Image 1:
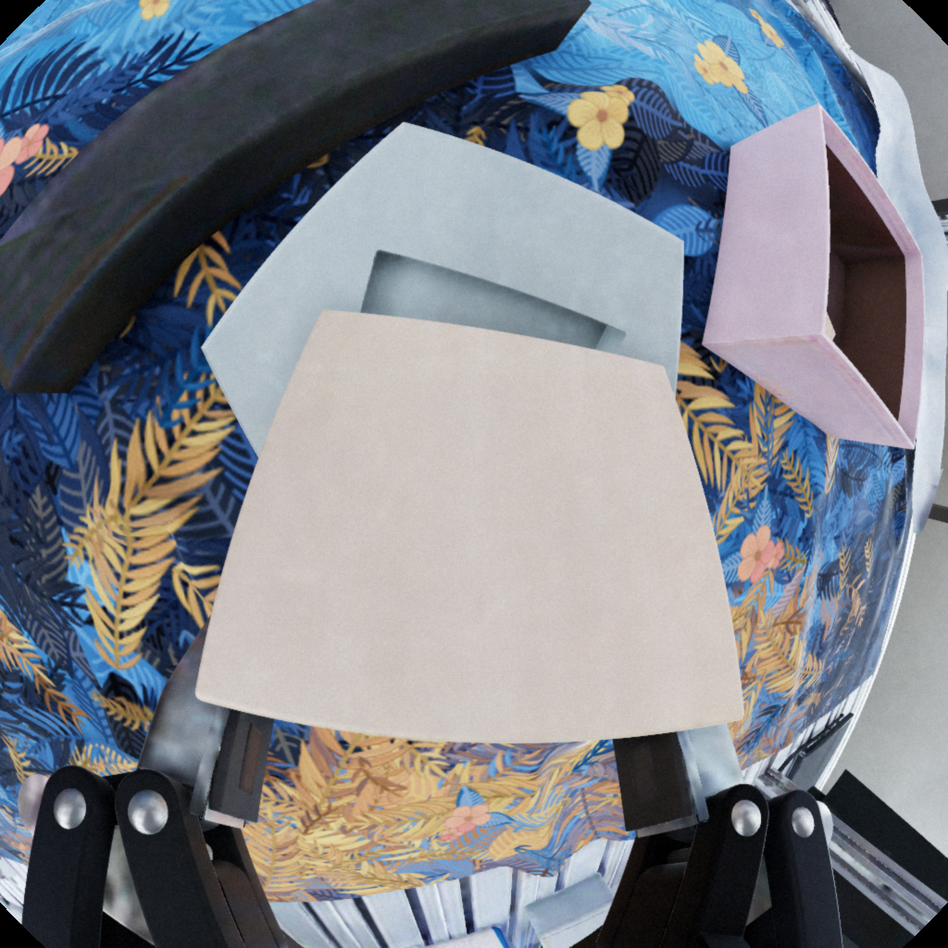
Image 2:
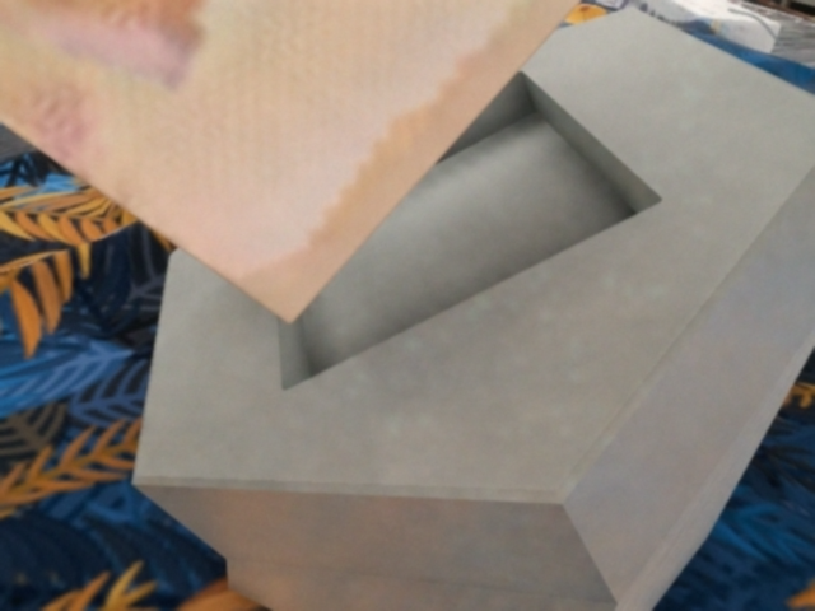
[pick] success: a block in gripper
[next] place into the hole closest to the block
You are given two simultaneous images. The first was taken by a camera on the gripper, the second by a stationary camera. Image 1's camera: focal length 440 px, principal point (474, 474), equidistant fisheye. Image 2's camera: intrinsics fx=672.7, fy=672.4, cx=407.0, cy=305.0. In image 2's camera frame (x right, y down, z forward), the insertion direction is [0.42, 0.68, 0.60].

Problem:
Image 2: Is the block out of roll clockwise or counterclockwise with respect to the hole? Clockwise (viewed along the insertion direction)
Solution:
Counterclockwise
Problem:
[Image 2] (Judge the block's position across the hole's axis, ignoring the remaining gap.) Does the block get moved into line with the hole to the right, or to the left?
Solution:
left
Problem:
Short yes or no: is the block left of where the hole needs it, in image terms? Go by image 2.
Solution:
No
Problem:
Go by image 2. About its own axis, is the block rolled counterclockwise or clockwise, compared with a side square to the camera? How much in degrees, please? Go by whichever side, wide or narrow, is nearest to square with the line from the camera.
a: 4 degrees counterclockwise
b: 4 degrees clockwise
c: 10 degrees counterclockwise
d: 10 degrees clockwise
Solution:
a
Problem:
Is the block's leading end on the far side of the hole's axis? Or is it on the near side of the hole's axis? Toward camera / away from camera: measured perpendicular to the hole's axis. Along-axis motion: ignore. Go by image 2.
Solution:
Far side
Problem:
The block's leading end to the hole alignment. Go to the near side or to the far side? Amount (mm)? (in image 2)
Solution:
Near side, 1.1 mm
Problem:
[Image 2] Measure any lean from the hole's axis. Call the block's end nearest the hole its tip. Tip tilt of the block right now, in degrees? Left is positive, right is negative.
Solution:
-18°
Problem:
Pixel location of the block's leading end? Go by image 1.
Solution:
(472, 442)
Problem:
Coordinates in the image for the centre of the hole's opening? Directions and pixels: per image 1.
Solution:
(466, 404)
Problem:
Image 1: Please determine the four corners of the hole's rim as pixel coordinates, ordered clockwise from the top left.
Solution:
(376, 248), (627, 332), (526, 512), (324, 475)
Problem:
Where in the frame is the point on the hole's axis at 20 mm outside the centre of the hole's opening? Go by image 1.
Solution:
(477, 454)
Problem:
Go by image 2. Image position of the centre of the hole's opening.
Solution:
(422, 203)
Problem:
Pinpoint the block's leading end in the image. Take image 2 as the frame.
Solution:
(382, 118)
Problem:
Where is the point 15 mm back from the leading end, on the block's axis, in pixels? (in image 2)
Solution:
(315, 52)
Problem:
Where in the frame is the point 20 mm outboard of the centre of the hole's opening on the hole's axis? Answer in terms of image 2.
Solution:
(372, 108)
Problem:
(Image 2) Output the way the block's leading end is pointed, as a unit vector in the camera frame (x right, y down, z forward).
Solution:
[0.68, 0.55, 0.49]
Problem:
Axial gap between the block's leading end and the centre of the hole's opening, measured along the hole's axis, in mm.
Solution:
17.2 mm
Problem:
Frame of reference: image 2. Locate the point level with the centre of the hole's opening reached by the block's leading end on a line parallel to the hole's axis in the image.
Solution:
(424, 198)
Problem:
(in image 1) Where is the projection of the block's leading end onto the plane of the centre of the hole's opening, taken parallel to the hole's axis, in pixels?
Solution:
(463, 401)
